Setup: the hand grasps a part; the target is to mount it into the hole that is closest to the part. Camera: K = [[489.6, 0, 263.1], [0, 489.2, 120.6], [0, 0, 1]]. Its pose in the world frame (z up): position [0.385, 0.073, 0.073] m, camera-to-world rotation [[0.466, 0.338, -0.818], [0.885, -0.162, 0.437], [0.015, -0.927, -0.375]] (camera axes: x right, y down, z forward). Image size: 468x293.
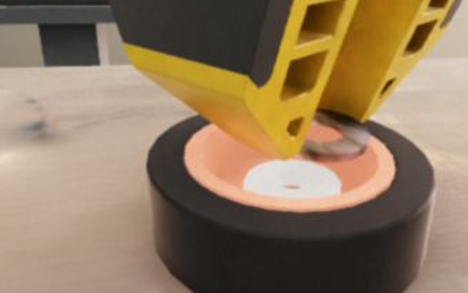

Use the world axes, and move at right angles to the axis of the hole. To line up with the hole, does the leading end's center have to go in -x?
No
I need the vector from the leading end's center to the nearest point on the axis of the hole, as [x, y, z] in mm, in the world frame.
[1.5, -9.5, 0.0]
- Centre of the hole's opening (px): (288, 150)
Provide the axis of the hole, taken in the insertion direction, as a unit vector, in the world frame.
[0.00, 0.00, -1.00]
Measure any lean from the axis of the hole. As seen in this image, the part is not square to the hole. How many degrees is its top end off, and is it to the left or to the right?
3 degrees, to the right
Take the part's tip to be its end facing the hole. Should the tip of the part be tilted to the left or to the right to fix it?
The tip should be tilted to the right.
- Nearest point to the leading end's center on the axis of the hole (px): (288, 145)
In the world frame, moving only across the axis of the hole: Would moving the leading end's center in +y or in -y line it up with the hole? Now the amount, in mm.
-y, 9.5 mm
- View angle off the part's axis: 63°
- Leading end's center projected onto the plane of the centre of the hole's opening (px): (317, 141)
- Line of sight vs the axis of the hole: 65°
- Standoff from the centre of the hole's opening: 1.4 mm
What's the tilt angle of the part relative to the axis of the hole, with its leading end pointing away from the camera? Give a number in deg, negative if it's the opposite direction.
4
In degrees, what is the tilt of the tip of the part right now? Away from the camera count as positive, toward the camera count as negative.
+4°
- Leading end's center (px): (318, 136)
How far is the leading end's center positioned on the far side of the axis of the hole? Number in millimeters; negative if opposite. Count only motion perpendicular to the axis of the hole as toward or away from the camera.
6.4
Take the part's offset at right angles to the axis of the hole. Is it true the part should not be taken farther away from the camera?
Yes
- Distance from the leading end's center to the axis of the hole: 9.6 mm
